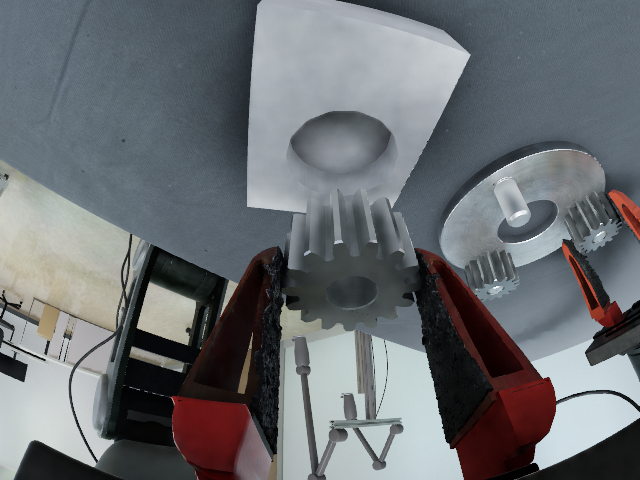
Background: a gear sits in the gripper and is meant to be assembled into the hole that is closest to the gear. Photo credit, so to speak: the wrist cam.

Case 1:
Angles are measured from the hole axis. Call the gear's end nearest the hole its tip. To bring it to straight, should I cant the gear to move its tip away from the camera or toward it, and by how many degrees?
Tip toward the camera, 14°

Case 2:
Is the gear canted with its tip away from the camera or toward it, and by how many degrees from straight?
Tip away from the camera, 14°

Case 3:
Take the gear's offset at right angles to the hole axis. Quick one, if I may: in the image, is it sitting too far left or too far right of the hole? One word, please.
left

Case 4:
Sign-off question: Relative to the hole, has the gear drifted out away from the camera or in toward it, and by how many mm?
Out away from the camera, 11.3 mm
